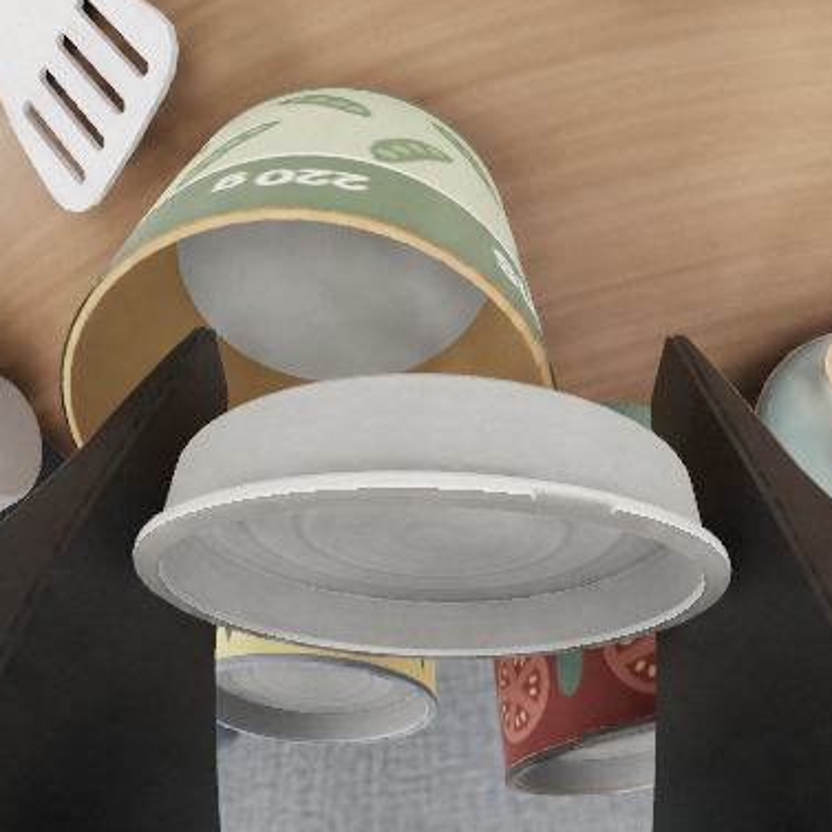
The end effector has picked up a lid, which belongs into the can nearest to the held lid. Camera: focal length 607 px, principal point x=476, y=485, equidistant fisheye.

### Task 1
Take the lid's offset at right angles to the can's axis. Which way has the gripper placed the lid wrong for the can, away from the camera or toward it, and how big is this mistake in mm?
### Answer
Away from the camera, 1 mm.
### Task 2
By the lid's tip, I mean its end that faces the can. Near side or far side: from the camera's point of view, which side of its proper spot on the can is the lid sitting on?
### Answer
Far side
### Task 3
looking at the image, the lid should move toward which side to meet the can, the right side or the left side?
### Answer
the left side
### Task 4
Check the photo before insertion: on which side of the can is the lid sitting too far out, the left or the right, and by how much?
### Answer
The right, 16 mm
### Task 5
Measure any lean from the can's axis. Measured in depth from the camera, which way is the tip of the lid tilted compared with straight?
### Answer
Toward the camera
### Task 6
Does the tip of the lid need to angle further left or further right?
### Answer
Further left
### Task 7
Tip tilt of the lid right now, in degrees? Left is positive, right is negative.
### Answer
-2°
